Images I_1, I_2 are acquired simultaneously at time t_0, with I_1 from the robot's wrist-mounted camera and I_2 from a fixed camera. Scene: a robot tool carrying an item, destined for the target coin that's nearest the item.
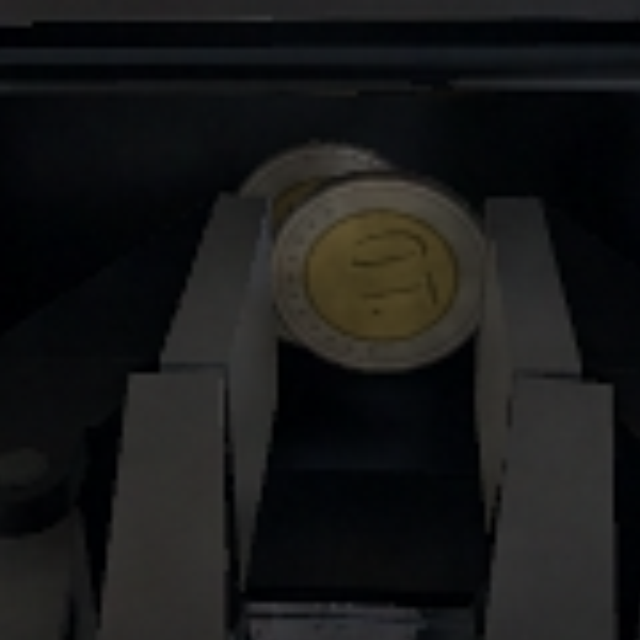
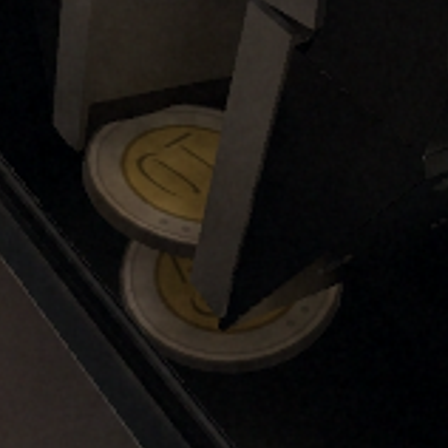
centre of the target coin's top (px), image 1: (326, 249)
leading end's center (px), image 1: (380, 270)
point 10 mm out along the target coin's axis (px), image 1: (320, 267)
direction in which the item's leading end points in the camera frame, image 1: [0.06, -0.52, 0.85]
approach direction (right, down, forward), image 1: [0.07, -0.23, 0.97]
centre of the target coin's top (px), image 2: (228, 270)
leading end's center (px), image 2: (193, 183)
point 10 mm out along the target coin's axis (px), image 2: (225, 219)
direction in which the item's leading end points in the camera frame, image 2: [-0.08, 0.71, 0.70]
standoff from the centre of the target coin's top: 9.5 mm
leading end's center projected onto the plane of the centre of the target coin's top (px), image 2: (198, 232)
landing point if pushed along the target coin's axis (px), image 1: (382, 252)
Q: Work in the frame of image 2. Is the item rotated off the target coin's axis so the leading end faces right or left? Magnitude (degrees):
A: left, 15.2 degrees
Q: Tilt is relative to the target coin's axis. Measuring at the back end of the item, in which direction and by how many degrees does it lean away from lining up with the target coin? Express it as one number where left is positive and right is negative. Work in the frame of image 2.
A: -15.2°
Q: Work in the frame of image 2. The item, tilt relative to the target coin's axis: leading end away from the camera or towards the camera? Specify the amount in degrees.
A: towards, 10.0 degrees
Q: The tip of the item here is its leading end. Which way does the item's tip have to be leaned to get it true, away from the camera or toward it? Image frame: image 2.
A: Away
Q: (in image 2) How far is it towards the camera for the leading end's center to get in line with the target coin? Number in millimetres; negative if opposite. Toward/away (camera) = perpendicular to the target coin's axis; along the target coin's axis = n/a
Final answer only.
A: +6.2
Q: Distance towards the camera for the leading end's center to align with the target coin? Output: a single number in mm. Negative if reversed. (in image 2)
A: +6.2
